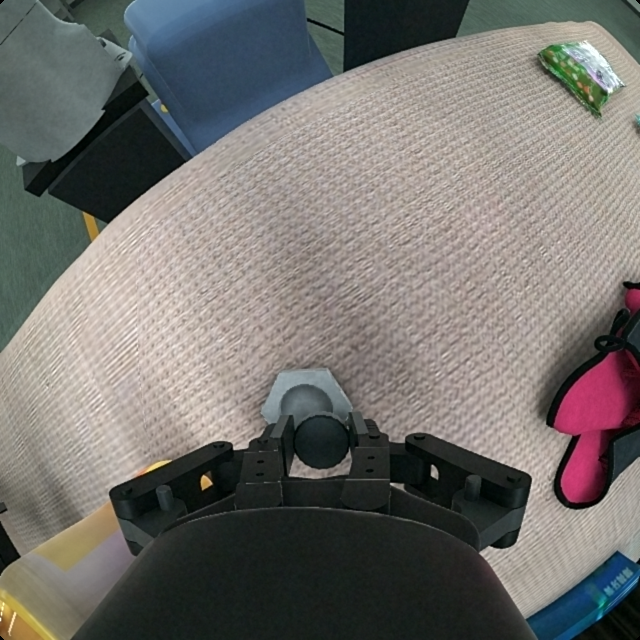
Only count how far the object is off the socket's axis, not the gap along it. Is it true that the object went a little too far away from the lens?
Yes

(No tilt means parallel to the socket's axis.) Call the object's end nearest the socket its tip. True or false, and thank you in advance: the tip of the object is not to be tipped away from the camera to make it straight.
True

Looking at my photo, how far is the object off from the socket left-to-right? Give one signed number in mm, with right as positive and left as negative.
+13 mm
